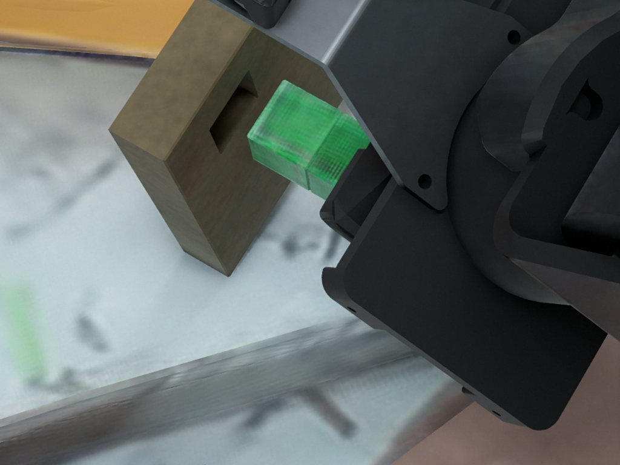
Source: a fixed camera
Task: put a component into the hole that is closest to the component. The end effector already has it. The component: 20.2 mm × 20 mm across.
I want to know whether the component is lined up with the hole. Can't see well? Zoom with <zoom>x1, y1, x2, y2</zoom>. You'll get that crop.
<zoom>190, 30, 400, 240</zoom>
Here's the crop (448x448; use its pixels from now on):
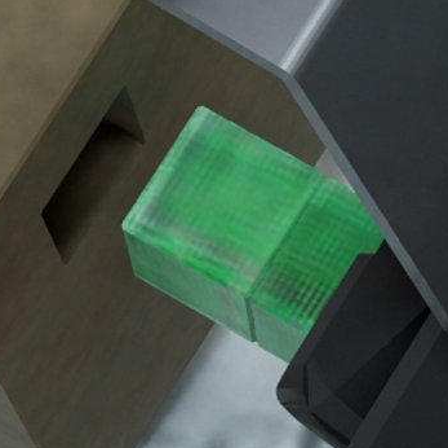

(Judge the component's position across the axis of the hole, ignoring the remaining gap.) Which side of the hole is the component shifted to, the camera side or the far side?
The far side, 1 mm.

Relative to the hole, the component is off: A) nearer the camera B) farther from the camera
B

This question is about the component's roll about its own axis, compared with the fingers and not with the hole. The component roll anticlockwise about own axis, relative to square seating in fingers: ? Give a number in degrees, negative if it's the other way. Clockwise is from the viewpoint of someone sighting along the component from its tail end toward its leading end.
-1

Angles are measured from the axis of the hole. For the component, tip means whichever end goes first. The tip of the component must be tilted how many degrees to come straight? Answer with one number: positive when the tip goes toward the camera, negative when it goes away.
-3°

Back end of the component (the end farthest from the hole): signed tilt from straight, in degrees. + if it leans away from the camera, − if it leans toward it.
3°

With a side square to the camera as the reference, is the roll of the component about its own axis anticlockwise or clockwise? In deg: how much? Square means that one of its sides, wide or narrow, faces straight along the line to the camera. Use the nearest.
Clockwise, 15°

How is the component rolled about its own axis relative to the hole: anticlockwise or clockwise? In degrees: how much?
Clockwise, 1°

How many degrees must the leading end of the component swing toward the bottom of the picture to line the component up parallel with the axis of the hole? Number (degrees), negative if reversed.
1

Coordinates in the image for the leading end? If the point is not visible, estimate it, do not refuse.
x=165, y=190

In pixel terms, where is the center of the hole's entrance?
x=94, y=176

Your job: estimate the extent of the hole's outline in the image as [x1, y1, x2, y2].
[40, 83, 146, 267]

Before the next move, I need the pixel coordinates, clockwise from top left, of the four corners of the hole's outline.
x=125, y=83, x=146, y=142, x=64, y=267, x=40, y=213

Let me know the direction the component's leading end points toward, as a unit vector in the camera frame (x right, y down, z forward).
[-0.85, -0.49, 0.19]

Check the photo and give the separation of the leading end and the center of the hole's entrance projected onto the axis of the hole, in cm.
0.9 cm

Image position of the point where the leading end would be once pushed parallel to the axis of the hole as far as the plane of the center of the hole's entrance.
x=106, y=158

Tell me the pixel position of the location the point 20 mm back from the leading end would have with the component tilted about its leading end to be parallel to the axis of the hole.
x=290, y=259
